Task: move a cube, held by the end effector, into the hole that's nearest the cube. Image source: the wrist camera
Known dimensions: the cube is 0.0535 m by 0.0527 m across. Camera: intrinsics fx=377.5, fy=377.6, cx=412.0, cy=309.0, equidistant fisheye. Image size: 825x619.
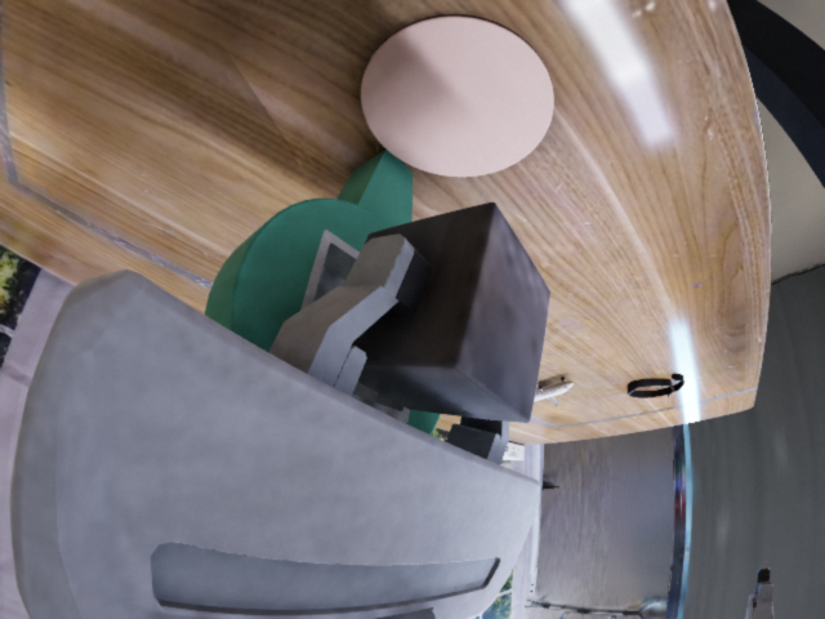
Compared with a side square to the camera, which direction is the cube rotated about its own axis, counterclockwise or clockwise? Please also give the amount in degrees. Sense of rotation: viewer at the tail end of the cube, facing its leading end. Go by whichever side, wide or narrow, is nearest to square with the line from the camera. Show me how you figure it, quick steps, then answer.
Across its leading end, its midline runs from (367, 388) to (407, 270)
Square to the camera, that would run from (391, 391) to (385, 258)
So it's rolled about 30° clockwise
=> clockwise, 30°
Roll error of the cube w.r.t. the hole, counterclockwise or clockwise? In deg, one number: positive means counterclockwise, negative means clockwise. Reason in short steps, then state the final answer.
Across its leading end, its midline runs from (367, 388) to (407, 270)
Matched to the hole, that would run from (370, 389) to (404, 267)
So it's rolled about 4° clockwise
=> -4
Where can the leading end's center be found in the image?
(388, 325)
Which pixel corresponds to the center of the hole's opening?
(366, 329)
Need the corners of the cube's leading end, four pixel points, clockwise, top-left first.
(367, 232), (440, 301), (408, 409), (315, 359)
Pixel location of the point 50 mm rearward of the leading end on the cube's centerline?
(502, 320)
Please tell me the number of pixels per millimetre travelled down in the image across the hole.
2.4
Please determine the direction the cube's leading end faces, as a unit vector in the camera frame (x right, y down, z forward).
[-0.77, 0.06, 0.64]
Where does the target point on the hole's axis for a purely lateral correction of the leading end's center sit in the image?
(388, 323)
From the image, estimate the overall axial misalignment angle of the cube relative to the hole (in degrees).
10°
